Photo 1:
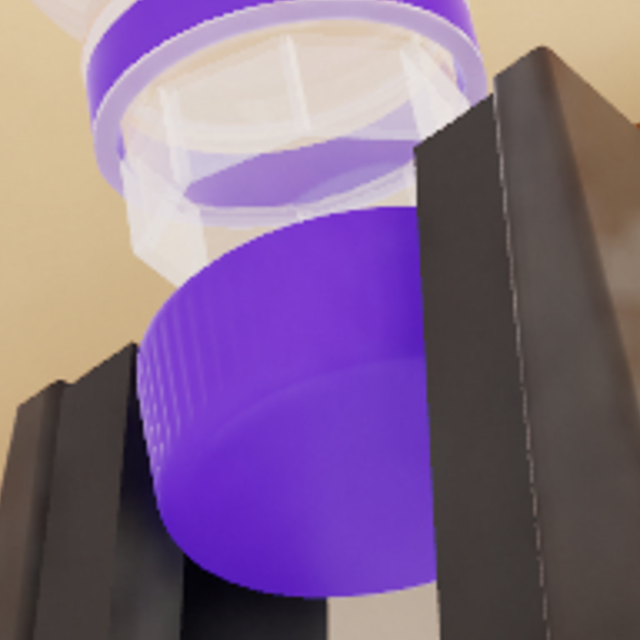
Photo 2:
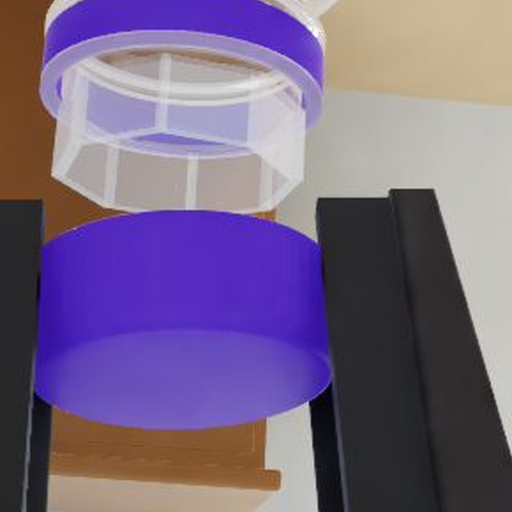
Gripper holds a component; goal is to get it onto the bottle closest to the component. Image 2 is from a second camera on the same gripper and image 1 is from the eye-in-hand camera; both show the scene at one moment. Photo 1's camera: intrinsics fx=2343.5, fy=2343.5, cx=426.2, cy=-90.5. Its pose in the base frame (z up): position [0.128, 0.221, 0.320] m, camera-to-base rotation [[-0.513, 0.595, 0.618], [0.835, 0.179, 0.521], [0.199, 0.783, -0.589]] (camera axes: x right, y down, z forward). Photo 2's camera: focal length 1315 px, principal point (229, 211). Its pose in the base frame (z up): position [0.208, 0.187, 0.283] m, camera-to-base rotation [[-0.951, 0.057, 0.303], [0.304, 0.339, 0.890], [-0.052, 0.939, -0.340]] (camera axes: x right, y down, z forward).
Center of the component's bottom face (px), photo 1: (359, 346)
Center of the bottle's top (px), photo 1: (312, 220)
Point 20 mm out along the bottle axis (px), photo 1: (360, 462)
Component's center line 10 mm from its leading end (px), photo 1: (381, 462)
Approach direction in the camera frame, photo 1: [-0.20, -0.78, 0.59]
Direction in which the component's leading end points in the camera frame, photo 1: [-0.18, -0.69, 0.70]
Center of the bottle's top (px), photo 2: (175, 177)
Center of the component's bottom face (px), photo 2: (180, 278)
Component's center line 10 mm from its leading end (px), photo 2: (181, 367)
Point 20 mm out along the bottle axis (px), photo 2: (163, 358)
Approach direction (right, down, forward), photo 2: [0.05, -0.94, 0.34]
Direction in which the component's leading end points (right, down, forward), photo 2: [-0.03, -0.89, 0.46]
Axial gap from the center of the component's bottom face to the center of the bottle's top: 1.10 cm
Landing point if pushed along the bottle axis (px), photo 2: (186, 181)
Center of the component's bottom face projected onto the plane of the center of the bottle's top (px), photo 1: (332, 216)
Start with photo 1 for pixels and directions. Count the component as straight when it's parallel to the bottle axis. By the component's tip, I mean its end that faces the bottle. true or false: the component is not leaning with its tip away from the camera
false
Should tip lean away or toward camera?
toward
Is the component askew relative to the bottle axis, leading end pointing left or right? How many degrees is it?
Right, 1 degree
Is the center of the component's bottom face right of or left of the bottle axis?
Right
